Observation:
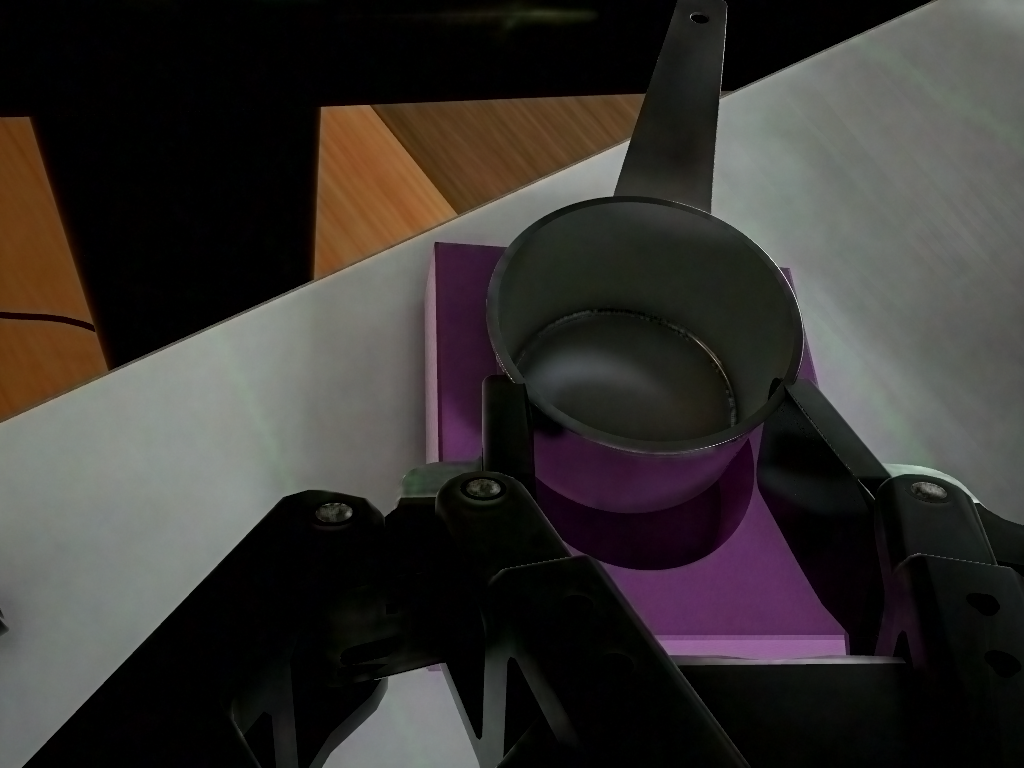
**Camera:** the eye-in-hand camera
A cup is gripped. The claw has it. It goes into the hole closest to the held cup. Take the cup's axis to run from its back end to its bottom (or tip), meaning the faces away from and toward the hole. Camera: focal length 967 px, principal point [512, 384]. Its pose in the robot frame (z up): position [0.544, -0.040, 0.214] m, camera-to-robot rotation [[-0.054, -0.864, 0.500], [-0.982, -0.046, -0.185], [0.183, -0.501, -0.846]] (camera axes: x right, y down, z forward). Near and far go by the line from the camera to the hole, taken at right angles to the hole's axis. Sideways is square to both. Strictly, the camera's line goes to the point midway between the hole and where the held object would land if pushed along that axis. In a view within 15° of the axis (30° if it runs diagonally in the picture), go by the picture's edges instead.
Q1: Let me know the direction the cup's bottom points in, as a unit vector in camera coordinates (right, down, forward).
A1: [-0.05, 0.55, 0.84]
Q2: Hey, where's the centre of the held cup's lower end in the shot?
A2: [619, 406]
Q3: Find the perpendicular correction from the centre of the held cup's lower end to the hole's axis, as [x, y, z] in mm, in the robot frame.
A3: [-4.8, -4.6, 0.0]
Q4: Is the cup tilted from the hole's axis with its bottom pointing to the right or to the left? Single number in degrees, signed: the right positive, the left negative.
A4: +8
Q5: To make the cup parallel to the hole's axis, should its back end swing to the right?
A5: yes
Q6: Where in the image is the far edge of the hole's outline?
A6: [684, 359]
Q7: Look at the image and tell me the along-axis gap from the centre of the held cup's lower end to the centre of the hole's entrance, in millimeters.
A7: 8.1 mm
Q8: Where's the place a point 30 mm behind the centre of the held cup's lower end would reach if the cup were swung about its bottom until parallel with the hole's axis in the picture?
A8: [667, 322]
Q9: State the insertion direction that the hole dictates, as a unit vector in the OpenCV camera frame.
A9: [-0.18, 0.50, 0.85]
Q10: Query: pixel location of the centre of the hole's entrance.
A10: [632, 446]
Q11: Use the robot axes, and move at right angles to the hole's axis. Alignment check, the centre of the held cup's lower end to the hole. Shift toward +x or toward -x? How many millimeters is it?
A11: -x, 4.8 mm
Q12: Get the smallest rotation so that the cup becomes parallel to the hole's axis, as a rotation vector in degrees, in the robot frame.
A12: [7, -3, 0]
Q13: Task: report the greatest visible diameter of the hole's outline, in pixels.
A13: 259 px
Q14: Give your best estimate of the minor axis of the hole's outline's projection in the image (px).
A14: 217 px
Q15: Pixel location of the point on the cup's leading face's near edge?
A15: [562, 499]
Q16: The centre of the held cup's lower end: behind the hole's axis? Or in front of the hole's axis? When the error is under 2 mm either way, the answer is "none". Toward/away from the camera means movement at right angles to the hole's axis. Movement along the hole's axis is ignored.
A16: none
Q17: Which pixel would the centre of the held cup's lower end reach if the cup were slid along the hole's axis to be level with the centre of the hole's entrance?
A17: [608, 425]
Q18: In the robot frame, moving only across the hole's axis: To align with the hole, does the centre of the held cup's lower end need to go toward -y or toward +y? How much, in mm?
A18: -y, 4.6 mm
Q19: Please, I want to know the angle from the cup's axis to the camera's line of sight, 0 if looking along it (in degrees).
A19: 33°
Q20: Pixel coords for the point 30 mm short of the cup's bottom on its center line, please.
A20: [645, 315]
